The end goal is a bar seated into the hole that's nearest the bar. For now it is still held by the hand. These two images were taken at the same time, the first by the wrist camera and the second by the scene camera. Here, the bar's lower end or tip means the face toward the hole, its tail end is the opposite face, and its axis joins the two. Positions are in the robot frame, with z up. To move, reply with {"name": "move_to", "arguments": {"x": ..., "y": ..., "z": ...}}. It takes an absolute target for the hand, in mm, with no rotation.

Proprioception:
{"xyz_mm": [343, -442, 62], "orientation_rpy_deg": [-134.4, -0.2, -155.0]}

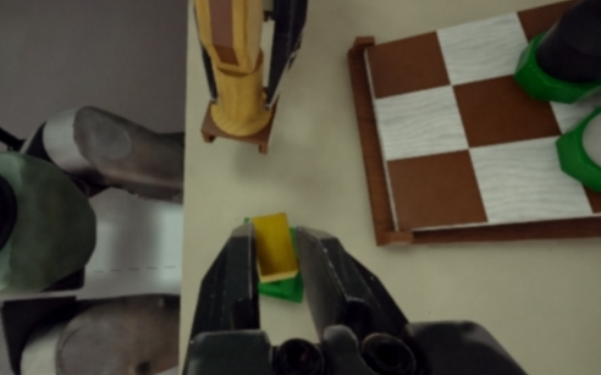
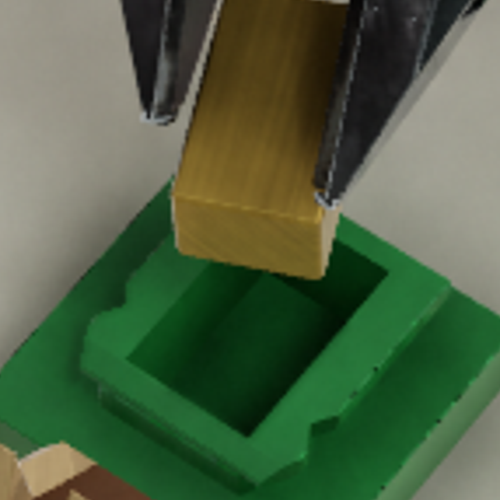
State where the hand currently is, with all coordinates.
[343, -442, 62]
